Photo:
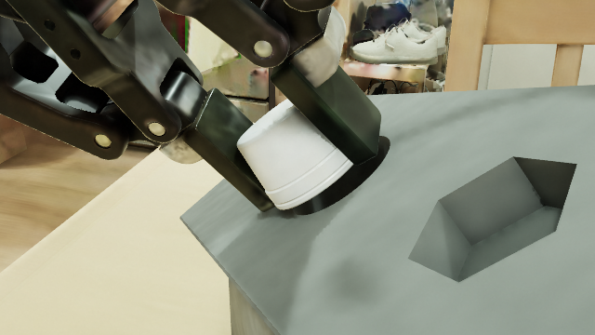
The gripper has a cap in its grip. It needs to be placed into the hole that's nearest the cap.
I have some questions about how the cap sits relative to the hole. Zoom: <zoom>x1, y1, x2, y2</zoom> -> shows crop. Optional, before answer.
<zoom>210, 60, 430, 280</zoom>
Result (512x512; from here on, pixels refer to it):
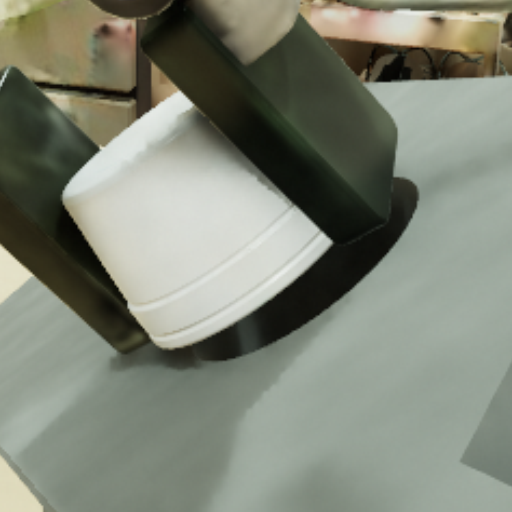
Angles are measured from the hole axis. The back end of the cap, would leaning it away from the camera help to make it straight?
No
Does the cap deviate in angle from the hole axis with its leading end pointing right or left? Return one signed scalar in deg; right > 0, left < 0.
-1
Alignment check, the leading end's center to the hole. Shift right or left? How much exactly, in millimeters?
4.9 mm right
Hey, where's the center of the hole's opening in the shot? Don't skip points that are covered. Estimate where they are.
(301, 266)
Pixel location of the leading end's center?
(256, 268)
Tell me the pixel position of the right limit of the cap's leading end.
(356, 193)
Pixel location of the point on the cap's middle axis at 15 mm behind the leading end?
(188, 178)
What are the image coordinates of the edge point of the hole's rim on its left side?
(192, 351)
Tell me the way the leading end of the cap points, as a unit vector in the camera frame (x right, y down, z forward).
[0.59, 0.78, 0.22]
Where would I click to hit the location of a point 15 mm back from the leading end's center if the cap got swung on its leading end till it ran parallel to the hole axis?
(187, 181)
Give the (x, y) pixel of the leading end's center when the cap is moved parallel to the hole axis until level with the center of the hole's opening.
(271, 287)
